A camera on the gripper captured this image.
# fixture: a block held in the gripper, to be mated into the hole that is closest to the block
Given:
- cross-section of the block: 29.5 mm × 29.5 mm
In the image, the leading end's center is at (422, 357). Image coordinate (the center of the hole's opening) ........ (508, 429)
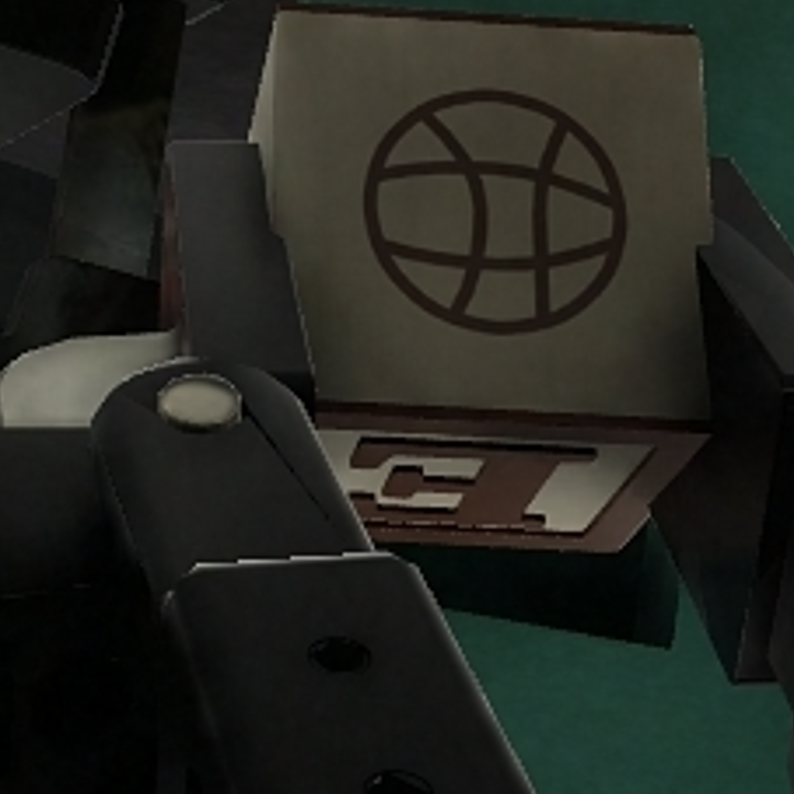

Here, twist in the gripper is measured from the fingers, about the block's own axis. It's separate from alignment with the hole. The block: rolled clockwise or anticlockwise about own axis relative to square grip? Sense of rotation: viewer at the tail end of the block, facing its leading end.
clockwise

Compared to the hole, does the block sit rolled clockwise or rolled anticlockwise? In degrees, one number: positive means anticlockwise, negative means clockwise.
8

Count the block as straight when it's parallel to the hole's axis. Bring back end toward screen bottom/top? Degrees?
Toward screen bottom, 6°

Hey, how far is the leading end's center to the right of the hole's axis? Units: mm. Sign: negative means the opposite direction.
-8.3

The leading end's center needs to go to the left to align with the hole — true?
no

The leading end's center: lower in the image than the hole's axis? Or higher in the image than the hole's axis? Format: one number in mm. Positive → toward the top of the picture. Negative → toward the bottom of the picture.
3.1

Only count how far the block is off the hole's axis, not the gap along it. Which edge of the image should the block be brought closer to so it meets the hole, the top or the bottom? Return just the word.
bottom

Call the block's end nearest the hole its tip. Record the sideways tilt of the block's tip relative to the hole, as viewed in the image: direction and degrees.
Left, 3°

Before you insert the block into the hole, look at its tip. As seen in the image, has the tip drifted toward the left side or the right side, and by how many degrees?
The left side, 3 degrees

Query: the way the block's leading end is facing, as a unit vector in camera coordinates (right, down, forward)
[-0.07, 0.41, 0.91]

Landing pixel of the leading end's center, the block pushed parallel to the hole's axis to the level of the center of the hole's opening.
(406, 392)

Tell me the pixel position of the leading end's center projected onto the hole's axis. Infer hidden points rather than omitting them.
(531, 397)
